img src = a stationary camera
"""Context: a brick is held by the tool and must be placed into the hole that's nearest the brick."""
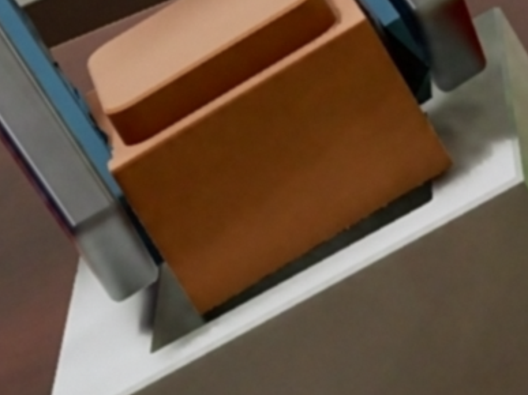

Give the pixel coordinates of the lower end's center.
[306, 200]
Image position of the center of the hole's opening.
[292, 229]
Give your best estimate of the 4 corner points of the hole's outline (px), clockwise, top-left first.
[163, 255], [427, 110], [432, 200], [149, 355]
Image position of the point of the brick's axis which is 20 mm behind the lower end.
[215, 51]
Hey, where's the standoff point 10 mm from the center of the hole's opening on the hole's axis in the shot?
[246, 154]
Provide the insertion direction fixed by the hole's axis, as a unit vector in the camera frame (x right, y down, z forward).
[0.52, 0.83, 0.20]
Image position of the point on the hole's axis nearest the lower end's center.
[282, 214]
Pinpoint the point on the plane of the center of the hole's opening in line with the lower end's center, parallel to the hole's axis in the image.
[315, 215]
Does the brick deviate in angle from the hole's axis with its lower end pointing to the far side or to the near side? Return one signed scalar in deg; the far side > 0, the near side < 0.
4
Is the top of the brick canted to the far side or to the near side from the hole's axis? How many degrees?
Near side, 4 deg
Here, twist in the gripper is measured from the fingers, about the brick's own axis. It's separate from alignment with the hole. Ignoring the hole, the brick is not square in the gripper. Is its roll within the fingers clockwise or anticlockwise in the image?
Clockwise
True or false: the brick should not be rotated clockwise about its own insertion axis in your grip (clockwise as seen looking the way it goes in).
True
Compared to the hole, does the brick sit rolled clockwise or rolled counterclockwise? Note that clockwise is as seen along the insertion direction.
Counterclockwise
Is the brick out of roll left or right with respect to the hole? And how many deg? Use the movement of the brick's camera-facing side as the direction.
Right, 8 deg
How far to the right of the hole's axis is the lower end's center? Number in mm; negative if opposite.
3
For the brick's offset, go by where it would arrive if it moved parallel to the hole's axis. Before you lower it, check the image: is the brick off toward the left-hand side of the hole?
No
